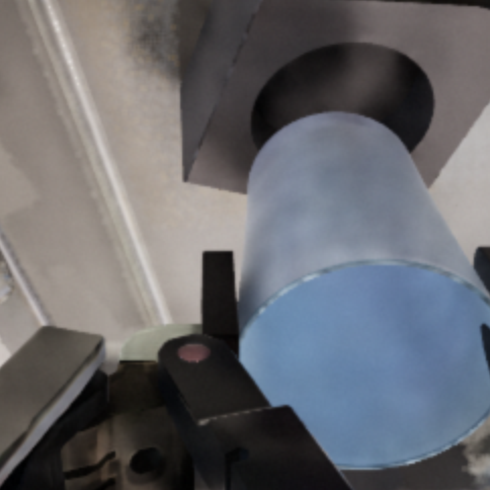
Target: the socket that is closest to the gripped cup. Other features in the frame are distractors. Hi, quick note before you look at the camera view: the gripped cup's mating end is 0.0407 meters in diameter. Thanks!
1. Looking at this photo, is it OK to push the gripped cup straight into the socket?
Not yet. Tilt the gripped cup's rear end 14° away from the camera, pivoting on its leading end. Shift the gripped cup 6 mm right and 9 mm toward the camera. Then guide it straight in.
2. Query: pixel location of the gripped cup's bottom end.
(329, 184)
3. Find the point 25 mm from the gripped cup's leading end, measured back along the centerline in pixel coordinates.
(342, 242)
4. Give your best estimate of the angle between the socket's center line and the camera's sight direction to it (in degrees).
41°
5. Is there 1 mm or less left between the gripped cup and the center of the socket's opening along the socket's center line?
no
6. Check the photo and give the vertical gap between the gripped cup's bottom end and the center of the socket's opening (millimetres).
11 mm
